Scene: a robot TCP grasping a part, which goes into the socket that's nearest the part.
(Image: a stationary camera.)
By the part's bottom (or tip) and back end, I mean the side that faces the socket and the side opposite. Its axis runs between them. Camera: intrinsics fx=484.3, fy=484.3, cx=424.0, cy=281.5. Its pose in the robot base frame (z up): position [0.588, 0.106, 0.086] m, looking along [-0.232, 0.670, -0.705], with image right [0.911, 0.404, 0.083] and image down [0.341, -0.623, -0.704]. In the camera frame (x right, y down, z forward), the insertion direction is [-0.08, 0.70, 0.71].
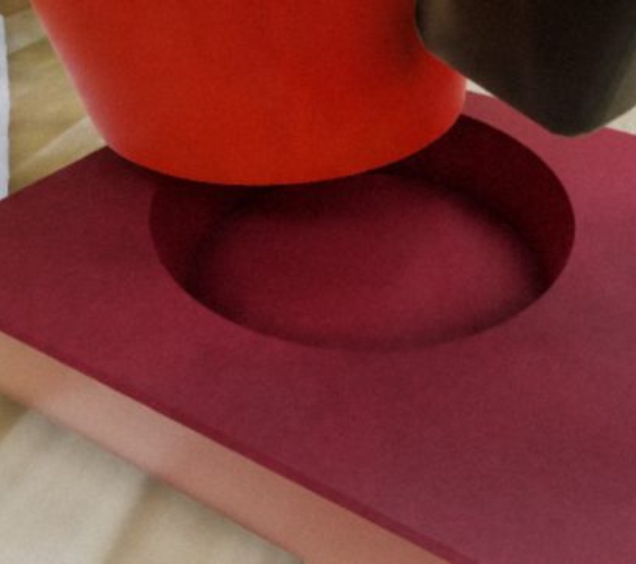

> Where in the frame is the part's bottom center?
(291, 97)
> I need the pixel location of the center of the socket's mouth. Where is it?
(372, 187)
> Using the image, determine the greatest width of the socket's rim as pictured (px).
426
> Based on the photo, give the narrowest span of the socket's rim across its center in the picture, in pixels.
252
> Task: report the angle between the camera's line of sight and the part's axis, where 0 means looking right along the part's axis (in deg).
68
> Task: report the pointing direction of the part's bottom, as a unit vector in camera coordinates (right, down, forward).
[-0.03, 0.73, 0.68]
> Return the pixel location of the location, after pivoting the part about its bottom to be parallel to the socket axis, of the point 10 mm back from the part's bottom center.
(285, 46)
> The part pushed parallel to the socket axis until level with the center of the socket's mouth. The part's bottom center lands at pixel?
(294, 120)
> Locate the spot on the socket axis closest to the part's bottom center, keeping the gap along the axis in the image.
(372, 163)
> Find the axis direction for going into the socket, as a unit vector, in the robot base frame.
[0.00, 0.00, -1.00]
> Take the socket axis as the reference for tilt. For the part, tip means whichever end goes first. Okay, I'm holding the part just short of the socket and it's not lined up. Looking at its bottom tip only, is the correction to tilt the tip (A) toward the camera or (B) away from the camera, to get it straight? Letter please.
B
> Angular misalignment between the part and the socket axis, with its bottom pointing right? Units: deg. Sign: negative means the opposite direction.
+3
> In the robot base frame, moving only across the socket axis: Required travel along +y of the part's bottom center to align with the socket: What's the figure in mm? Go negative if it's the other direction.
-13.4
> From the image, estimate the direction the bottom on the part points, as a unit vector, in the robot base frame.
[0.06, -0.01, -1.00]
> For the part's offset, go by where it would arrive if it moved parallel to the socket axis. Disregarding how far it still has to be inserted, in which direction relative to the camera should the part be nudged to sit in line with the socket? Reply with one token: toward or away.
toward
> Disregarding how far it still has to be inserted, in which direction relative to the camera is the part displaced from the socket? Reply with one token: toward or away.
away
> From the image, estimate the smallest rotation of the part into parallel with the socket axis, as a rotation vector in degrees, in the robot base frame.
[1, 4, 0]
